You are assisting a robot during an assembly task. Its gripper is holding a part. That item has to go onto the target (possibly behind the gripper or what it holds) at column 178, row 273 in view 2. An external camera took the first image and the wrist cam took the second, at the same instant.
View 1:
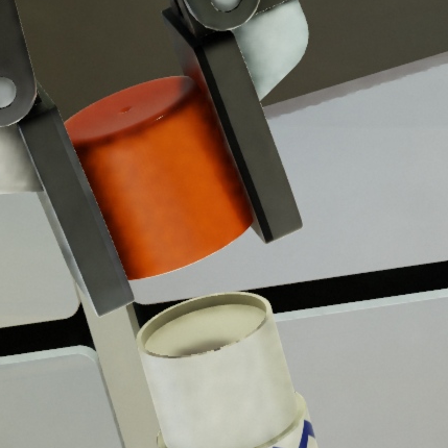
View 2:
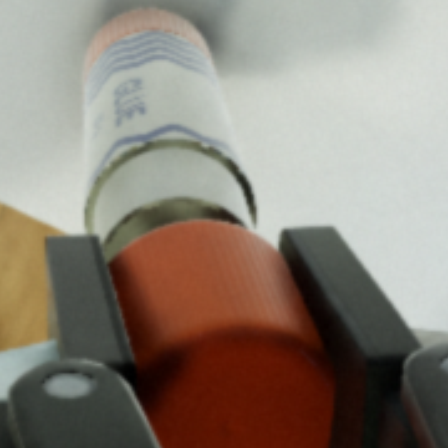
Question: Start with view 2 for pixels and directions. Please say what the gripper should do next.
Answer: Tilt the part's back end 5 degrees to the left and 6 degrees nearer to the camera, pivoting on its leading end. Shift the part 0.9 mm to the left and 2.8 mm further from the camera. Then slide it straight on.
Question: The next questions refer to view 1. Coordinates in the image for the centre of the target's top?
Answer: (203, 324)
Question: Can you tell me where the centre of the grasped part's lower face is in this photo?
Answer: (180, 241)
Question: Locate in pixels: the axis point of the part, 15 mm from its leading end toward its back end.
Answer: (146, 160)
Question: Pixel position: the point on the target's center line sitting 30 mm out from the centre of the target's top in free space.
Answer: (158, 164)
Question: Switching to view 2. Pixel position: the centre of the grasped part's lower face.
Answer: (191, 311)
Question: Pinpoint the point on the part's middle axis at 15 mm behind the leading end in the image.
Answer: (214, 379)
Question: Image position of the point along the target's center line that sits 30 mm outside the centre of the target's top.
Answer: (195, 383)
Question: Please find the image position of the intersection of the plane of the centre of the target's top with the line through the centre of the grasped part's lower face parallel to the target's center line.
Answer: (182, 255)
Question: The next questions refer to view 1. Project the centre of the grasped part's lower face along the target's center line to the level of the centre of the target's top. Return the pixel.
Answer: (205, 331)
